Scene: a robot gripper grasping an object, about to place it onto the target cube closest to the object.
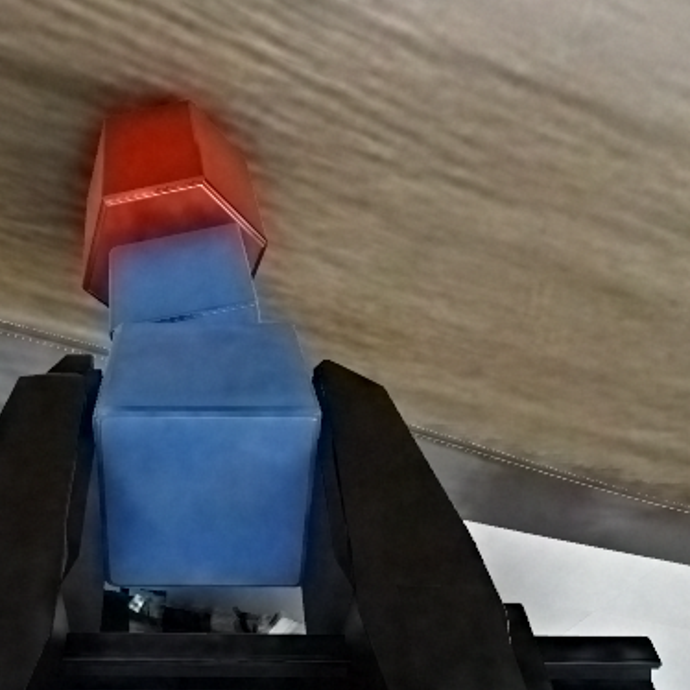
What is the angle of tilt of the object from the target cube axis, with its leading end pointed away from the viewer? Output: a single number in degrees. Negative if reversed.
16
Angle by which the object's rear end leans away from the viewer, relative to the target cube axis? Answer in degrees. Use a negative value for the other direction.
-16
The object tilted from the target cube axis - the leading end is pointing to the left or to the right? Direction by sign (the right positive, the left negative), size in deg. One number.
3
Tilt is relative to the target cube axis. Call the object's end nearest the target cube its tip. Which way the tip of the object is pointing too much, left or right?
It points too much to the right.
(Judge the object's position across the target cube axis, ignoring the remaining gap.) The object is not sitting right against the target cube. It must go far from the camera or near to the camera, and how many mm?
Far from the camera, by 8 mm.
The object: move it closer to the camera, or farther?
Farther
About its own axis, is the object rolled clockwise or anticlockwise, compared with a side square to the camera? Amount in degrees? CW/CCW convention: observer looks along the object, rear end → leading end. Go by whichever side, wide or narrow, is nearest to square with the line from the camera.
clockwise, 2 deg
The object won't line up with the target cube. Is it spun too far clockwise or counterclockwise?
It's spun 11° too far clockwise.
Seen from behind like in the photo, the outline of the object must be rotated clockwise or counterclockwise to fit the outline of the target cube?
counterclockwise
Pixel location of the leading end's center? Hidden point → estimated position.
(203, 402)
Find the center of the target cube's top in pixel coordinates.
(196, 375)
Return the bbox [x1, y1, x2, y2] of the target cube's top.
[105, 301, 275, 439]
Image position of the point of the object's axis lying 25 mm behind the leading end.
(205, 487)
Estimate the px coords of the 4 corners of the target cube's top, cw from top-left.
(105, 330), (258, 301), (275, 415), (142, 439)
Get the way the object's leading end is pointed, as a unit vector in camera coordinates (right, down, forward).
[0.00, -0.44, 0.90]
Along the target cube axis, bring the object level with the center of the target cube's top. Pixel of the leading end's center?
(196, 343)
